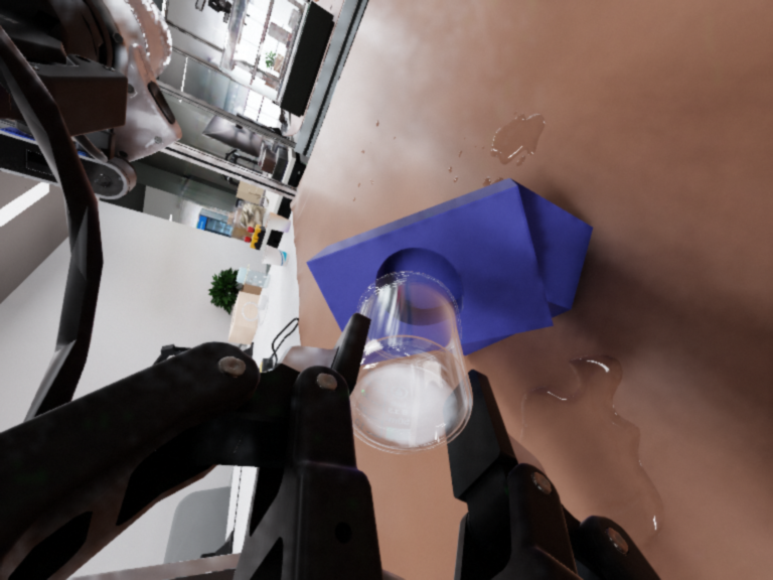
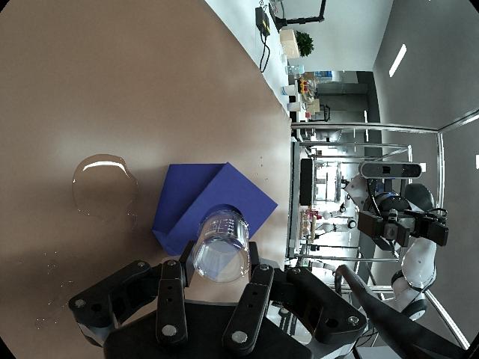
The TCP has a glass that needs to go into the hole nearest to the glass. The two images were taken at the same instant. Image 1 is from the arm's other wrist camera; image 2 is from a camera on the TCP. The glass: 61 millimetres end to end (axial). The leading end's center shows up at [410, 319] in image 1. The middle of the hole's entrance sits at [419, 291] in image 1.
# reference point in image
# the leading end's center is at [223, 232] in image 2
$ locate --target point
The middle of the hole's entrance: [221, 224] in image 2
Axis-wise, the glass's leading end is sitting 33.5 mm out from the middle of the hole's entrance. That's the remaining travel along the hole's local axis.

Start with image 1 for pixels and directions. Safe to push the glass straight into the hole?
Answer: Not yet. Swing the glass's back end 8° to the left and 4° away from the viewer, pivoting on its leading end. Then guide it straight in.
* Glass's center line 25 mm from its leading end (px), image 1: [409, 349]
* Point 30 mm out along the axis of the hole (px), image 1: [411, 316]
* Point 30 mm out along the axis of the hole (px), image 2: [223, 231]
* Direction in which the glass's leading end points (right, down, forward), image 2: [-0.01, -0.12, 0.99]
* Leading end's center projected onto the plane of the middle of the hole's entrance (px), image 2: [222, 224]
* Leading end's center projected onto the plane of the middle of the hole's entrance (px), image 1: [419, 290]
